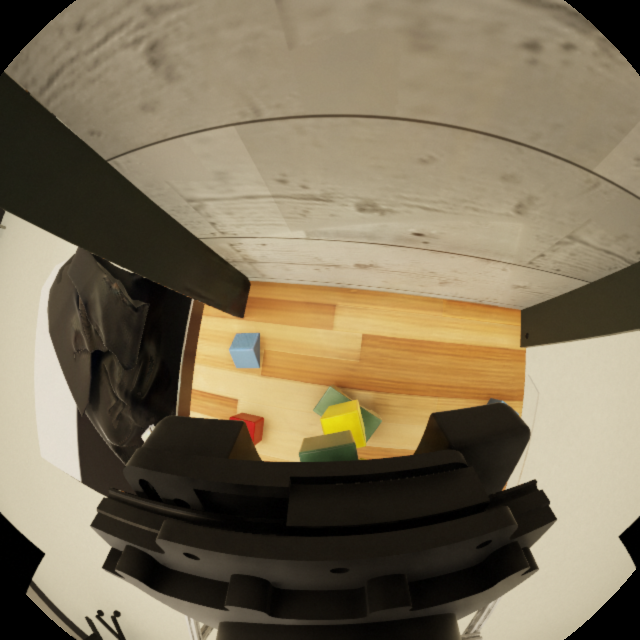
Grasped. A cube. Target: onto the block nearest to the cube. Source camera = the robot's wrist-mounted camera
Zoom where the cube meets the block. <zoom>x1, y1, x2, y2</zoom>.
<zoom>240, 380, 370, 510</zoom>
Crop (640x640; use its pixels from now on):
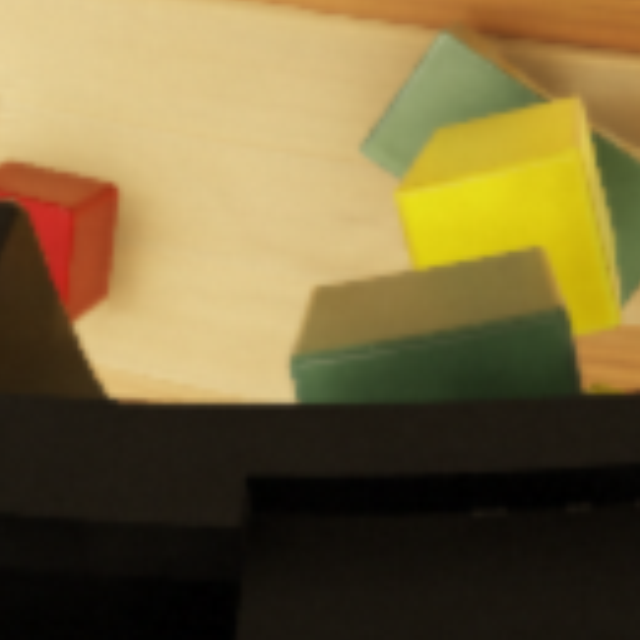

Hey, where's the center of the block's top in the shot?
(507, 260)

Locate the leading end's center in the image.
(448, 373)

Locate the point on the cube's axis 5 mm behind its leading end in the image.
(449, 386)

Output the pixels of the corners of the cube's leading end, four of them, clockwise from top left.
(308, 285), (545, 241), (585, 452), (355, 494)

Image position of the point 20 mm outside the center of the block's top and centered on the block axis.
(498, 297)

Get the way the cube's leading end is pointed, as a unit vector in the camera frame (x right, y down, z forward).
[0.02, 0.16, 0.99]

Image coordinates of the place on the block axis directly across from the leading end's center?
(490, 331)

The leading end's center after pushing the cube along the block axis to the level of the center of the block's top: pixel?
(472, 296)

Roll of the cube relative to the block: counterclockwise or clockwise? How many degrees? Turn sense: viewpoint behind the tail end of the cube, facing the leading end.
3 deg clockwise

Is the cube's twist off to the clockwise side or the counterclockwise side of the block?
clockwise

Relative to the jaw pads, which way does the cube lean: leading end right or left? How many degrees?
0 deg

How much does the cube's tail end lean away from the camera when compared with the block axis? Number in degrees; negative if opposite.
-2

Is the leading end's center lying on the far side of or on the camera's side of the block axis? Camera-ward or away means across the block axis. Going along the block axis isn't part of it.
far side

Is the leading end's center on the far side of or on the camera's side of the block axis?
far side

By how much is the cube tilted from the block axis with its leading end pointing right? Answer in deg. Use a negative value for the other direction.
-6

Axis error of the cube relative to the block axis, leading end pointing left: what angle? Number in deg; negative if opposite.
6
